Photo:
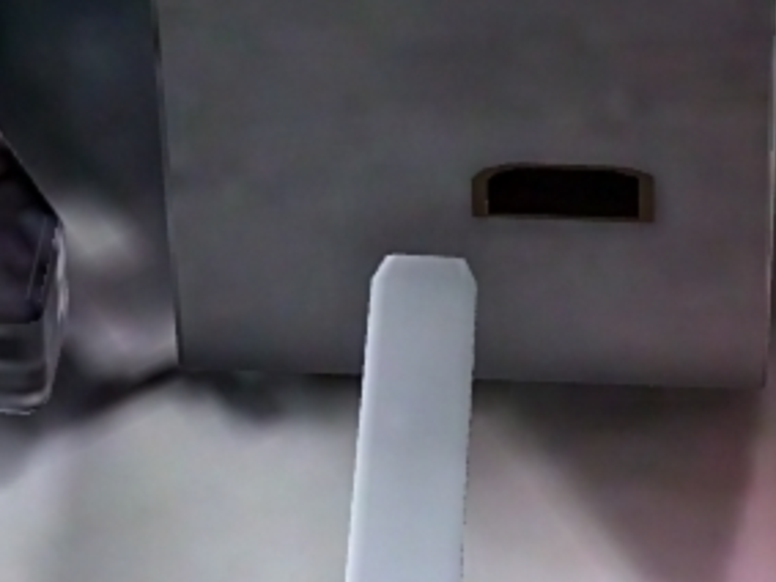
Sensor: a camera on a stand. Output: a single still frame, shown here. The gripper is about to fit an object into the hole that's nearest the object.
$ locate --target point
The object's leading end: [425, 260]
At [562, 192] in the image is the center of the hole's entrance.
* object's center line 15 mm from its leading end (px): [414, 443]
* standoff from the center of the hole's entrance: 8.7 mm
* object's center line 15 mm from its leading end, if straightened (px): [413, 416]
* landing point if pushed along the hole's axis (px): [432, 171]

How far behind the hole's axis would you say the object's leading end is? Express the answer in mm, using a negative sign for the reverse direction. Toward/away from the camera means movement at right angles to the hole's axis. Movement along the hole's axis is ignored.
-1.3

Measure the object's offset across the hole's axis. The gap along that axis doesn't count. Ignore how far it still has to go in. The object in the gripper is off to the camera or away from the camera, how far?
To the camera, 1.3 mm.

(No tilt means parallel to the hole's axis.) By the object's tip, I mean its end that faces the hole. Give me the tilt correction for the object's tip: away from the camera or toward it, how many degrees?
Away from the camera, 16°

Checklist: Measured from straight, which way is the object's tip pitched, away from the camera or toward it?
The tip is pitched 16° toward the camera.

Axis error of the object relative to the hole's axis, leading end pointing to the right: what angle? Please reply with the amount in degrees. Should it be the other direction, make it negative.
-1
